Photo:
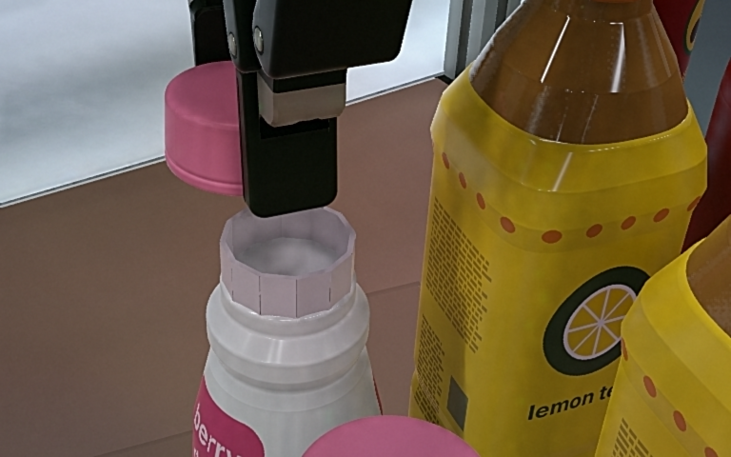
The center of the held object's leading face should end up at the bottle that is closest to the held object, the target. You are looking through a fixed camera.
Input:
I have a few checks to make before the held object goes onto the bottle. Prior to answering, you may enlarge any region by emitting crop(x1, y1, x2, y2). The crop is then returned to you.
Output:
crop(90, 0, 510, 420)
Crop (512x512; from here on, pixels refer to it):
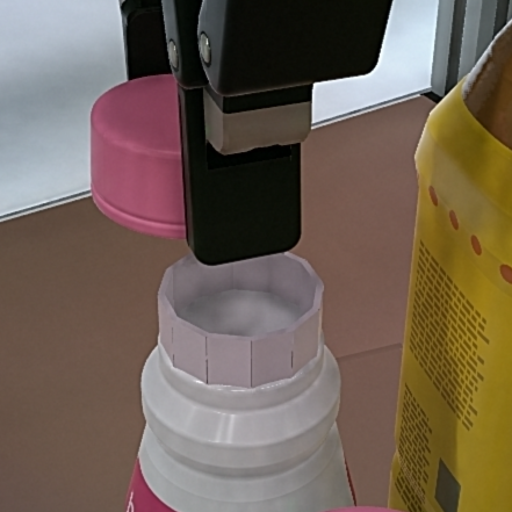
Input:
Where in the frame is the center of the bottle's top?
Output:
[241, 288]
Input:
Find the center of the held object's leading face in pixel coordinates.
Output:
[187, 193]
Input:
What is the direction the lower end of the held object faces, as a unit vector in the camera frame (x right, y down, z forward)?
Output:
[-0.08, 0.84, 0.53]
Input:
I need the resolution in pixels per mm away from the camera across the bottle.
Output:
2.9
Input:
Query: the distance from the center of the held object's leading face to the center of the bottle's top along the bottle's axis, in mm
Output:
13 mm
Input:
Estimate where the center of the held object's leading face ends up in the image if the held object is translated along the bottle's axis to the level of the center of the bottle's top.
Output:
[189, 243]
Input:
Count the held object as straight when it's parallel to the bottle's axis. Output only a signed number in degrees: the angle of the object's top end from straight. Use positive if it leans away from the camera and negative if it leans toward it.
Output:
4
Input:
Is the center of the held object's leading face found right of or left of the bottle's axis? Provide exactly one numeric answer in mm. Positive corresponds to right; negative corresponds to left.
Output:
-11
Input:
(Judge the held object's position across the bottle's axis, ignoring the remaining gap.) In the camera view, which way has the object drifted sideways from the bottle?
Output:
To the left
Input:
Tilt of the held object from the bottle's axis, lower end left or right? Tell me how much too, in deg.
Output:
Left, 2 deg
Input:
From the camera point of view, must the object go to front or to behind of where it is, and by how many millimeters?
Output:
To front, 17 mm
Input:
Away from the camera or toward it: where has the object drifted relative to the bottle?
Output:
Away from it
